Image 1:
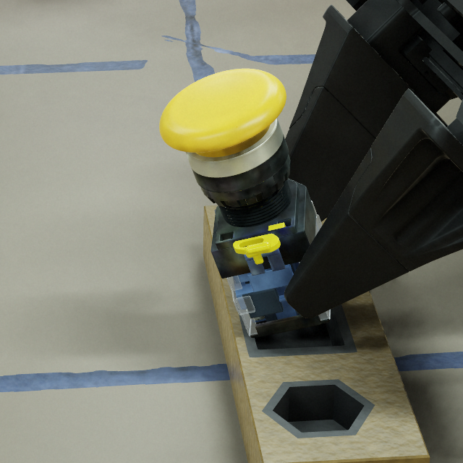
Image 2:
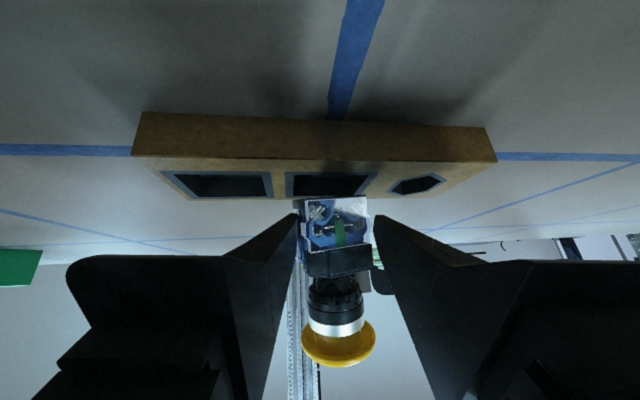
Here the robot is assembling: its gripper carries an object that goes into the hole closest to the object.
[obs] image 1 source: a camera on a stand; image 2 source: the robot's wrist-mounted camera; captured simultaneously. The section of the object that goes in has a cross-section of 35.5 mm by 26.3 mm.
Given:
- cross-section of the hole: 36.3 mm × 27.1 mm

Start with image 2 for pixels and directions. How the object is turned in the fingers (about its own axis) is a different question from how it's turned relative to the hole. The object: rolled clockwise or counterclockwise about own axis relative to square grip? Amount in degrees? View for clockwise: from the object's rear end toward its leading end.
Clockwise, 19 degrees
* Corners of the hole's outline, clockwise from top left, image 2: (294, 174), (368, 175), (352, 195), (292, 196)
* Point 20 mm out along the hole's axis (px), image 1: (294, 261)
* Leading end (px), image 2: (327, 197)
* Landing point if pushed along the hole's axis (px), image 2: (326, 186)
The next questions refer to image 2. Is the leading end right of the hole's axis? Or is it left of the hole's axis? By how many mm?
Left, 1 mm
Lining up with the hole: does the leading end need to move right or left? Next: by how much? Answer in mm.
Right, 1 mm
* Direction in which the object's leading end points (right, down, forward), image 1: [0.30, 0.78, 0.54]
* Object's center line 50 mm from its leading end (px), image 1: (244, 171)
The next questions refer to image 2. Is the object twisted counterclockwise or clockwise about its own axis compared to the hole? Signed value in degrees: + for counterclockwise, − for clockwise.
-11
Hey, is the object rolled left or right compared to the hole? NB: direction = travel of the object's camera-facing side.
Right
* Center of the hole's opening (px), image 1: (292, 316)
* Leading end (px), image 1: (292, 299)
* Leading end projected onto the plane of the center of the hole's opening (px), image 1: (291, 315)
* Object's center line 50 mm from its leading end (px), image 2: (334, 292)
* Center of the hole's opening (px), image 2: (327, 186)
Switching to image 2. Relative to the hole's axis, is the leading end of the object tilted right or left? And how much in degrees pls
Right, 1 degree
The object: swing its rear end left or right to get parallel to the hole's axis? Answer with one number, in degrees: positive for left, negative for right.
-1
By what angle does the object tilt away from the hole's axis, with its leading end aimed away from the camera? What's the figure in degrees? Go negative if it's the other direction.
-19
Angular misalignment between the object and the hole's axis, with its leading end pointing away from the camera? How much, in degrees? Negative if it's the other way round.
-19
